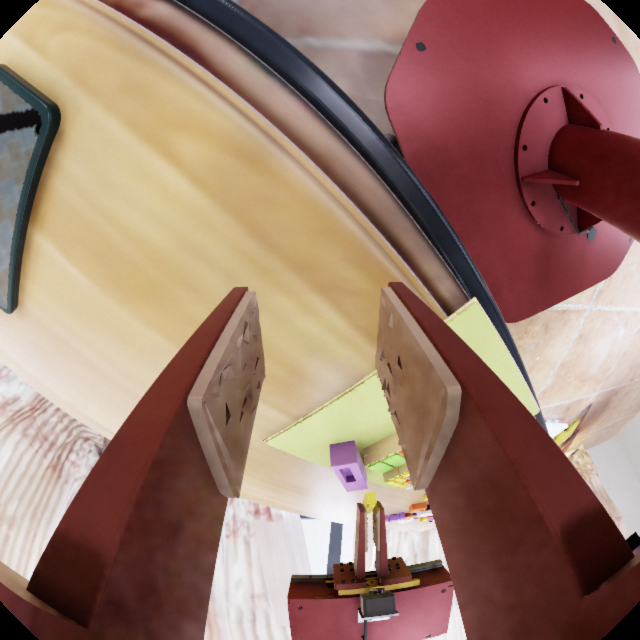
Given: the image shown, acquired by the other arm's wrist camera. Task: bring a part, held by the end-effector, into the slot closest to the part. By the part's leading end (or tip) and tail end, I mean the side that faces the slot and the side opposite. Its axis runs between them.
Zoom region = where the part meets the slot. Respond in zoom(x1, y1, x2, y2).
zoom(310, 440, 410, 540)
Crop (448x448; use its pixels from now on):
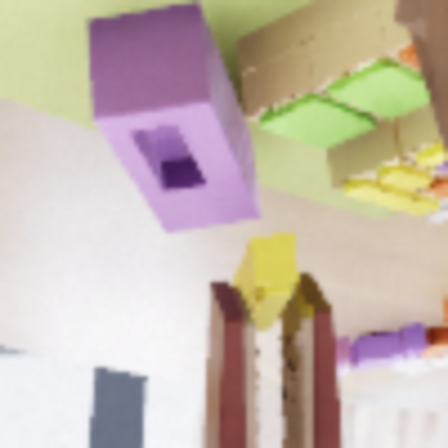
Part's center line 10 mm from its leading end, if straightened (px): x=266, y=307
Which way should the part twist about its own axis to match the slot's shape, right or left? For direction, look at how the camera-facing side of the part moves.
Left
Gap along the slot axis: 18.1 mm
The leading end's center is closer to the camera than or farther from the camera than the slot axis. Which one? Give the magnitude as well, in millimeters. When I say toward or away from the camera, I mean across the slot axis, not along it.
Hard to tell from this view: somewhere between 9.0 mm farther and 19.0 mm farther. A closer look or another angle would help.
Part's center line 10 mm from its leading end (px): x=266, y=307
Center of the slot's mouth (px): x=170, y=160
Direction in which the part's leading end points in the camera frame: [-0.03, -0.62, 0.79]
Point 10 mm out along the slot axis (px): x=174, y=207
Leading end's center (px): x=260, y=260
